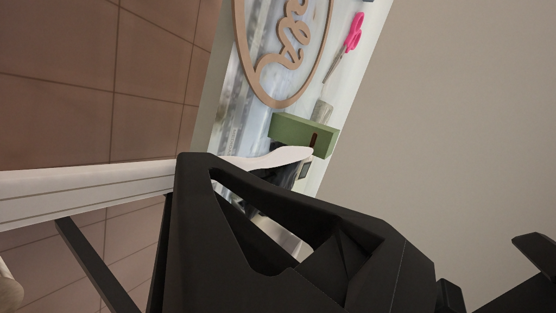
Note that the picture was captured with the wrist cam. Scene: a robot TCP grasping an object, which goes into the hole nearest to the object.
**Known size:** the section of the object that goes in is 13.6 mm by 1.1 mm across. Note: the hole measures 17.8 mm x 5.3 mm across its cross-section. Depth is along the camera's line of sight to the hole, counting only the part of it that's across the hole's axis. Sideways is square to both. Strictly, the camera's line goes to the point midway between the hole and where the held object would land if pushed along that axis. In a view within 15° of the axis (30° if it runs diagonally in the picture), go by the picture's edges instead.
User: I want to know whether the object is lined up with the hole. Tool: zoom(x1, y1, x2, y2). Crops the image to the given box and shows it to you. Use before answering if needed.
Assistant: zoom(270, 110, 370, 210)
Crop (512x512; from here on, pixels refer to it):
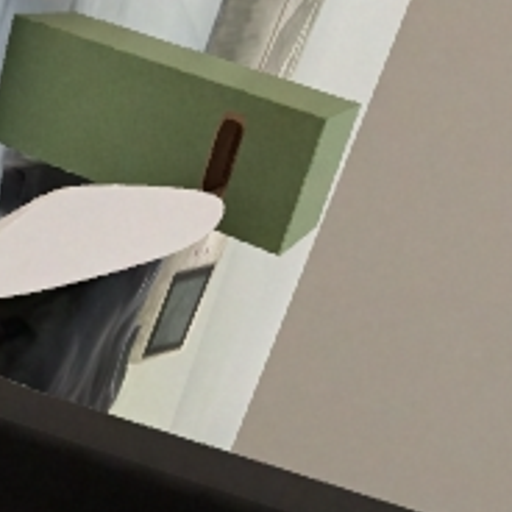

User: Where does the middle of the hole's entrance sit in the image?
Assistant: (221, 159)

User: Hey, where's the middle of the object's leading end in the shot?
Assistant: (217, 219)

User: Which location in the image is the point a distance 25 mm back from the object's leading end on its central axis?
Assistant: (162, 227)

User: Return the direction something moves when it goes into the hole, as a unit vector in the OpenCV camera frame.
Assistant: [0.50, -0.21, 0.84]

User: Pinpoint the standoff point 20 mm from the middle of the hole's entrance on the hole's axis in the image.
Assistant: (187, 174)

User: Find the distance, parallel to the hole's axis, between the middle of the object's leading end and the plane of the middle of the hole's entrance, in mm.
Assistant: 15.1 mm

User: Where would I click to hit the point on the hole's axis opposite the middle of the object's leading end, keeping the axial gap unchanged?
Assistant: (196, 170)

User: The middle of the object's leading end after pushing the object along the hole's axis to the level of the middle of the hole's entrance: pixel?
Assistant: (241, 205)

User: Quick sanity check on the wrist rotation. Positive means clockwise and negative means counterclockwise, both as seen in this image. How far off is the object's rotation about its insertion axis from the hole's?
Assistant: 13.1°

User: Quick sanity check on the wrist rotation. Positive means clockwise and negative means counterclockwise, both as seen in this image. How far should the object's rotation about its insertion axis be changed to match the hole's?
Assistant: -13.1°

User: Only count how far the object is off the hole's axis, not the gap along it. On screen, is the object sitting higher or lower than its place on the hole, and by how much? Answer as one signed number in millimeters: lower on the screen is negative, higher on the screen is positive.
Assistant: -10.7 mm

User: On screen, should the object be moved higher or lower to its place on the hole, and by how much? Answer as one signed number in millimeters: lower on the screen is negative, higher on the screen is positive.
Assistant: +10.7 mm

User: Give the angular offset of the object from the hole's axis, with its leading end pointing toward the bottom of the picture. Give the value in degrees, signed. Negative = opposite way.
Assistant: 8.8

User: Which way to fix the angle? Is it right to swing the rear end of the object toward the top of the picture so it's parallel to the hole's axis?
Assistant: No

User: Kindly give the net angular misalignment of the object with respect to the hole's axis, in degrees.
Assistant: 8.8
